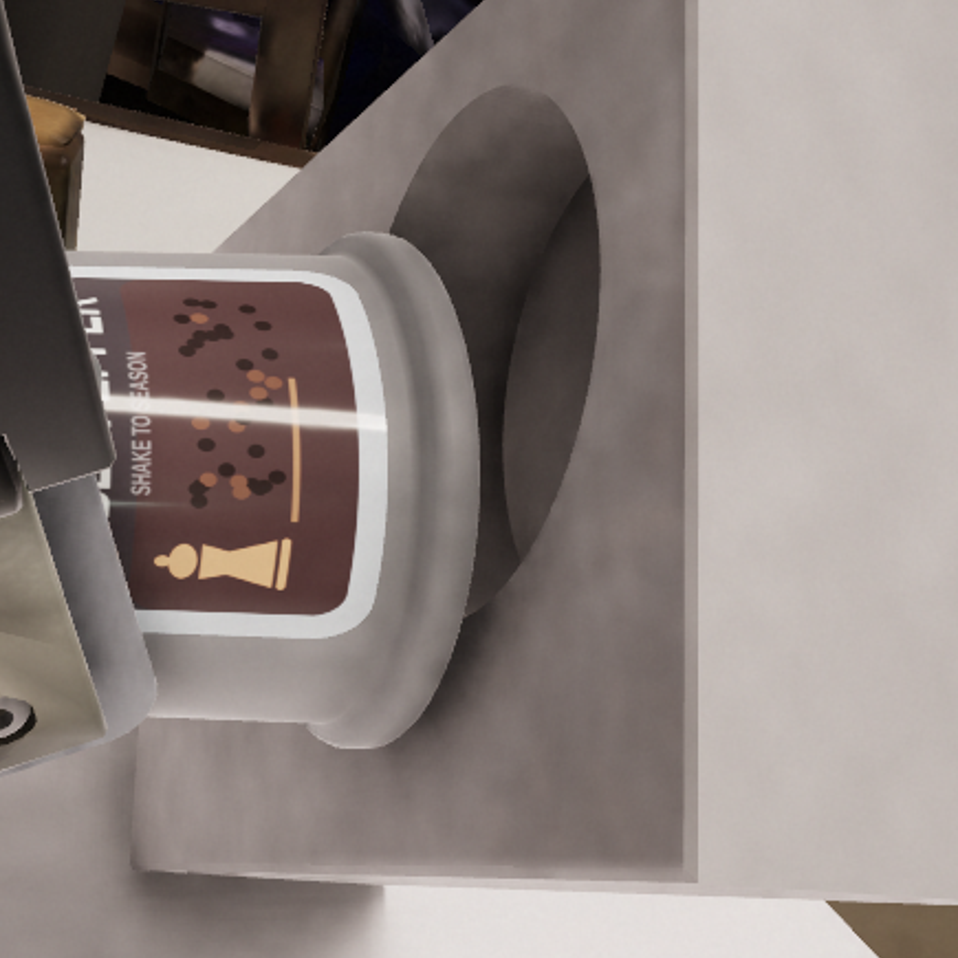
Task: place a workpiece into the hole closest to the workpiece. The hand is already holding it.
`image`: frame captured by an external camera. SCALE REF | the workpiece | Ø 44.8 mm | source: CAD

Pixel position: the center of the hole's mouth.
x=460, y=355
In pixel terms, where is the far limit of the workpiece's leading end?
x=294, y=470
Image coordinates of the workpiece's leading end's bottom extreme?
x=362, y=741
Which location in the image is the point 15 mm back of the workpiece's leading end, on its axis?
x=213, y=486
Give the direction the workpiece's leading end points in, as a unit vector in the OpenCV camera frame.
[0.96, 0.03, 0.29]
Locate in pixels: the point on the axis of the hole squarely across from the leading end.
x=426, y=349
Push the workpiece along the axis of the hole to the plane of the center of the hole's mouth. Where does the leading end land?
x=409, y=495
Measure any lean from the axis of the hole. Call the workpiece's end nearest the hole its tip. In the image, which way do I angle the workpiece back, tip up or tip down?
Tip down
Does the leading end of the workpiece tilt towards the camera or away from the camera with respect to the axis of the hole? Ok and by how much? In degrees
1.0° towards
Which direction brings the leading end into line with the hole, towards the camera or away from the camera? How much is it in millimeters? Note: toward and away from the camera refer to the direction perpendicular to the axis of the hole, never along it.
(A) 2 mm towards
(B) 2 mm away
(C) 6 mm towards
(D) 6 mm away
C
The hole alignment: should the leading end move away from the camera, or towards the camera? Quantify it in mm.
6 mm towards
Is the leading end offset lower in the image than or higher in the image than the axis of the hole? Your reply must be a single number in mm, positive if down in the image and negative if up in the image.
13
